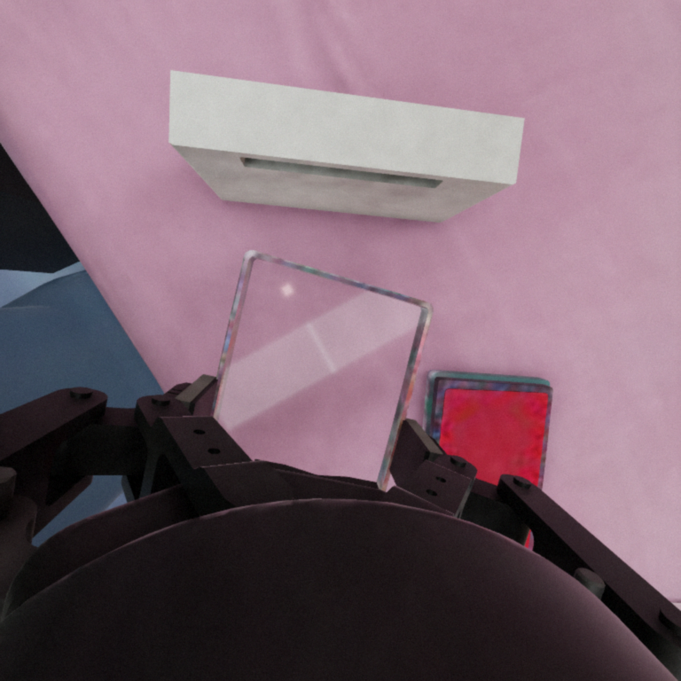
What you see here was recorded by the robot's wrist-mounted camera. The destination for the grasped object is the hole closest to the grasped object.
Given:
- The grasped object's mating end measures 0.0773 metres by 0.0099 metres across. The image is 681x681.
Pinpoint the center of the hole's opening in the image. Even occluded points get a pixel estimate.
[343, 173]

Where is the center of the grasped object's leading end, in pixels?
[343, 277]

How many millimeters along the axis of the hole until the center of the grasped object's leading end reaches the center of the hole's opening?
40 mm

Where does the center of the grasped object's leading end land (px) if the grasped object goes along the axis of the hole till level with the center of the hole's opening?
[351, 171]

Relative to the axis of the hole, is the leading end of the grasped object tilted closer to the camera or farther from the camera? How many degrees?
Farther, 1°

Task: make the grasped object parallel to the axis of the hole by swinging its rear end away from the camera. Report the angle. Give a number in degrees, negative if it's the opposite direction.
1

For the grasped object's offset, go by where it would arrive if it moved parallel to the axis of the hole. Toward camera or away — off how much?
3 mm toward the camera.
